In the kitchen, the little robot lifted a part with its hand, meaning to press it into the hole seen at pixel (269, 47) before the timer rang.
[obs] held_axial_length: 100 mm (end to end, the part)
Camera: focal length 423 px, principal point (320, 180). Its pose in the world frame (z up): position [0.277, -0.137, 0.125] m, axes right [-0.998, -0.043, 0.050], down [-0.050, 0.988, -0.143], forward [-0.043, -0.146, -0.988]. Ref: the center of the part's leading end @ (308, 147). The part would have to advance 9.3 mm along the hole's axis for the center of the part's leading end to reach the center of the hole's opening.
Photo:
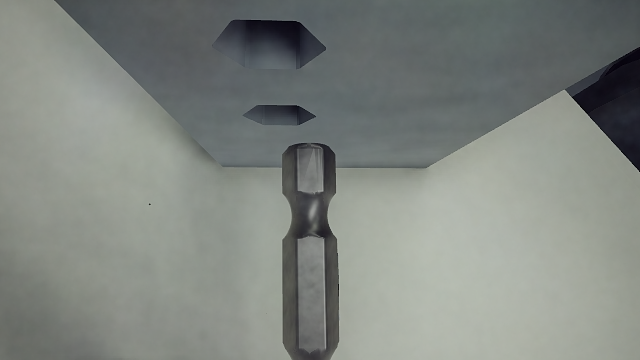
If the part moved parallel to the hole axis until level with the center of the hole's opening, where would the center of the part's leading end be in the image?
(308, 80)
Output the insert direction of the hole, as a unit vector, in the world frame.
[0.05, -1.00, 0.00]
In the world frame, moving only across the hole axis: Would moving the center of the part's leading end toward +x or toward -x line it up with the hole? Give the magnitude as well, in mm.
4.7 mm +x
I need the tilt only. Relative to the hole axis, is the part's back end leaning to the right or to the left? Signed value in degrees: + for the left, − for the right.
-1
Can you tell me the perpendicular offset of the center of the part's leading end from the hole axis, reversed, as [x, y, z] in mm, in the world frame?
[4.7, 0.2, 9.6]
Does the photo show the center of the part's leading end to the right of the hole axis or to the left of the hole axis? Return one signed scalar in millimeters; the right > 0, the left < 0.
4.9
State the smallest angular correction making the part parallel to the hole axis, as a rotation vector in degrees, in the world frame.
[0, 0, -1]
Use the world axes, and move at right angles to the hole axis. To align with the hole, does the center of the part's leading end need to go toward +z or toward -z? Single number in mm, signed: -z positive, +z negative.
-9.6
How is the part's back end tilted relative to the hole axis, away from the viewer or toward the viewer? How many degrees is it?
0°
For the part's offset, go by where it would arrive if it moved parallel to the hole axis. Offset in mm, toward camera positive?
-9.5 mm
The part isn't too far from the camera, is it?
Yes, it is.
